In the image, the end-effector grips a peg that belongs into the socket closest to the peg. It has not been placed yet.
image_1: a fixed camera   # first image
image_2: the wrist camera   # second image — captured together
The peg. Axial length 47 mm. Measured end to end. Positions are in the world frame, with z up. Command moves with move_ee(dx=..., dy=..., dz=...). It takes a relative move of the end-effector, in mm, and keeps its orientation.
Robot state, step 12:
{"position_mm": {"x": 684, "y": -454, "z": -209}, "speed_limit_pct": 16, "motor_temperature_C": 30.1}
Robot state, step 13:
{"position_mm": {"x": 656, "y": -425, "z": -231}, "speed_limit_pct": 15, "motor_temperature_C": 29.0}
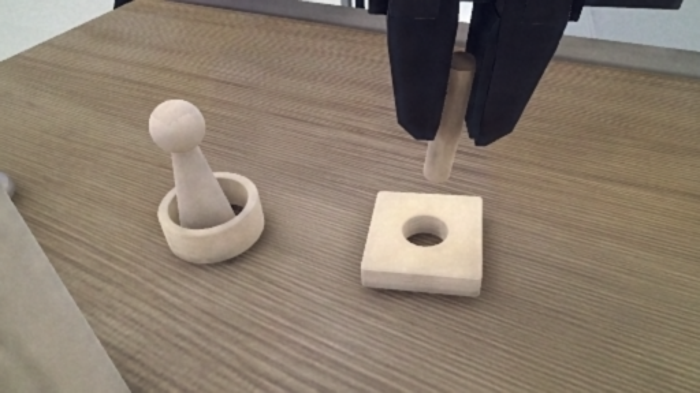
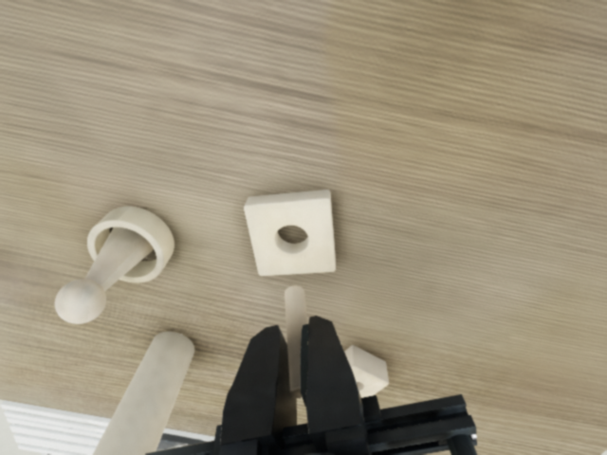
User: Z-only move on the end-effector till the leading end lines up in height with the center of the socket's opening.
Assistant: move_ee(dx=0, dy=0, dz=-32)

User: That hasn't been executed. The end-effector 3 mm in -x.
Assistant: move_ee(dx=-3, dy=0, dz=0)
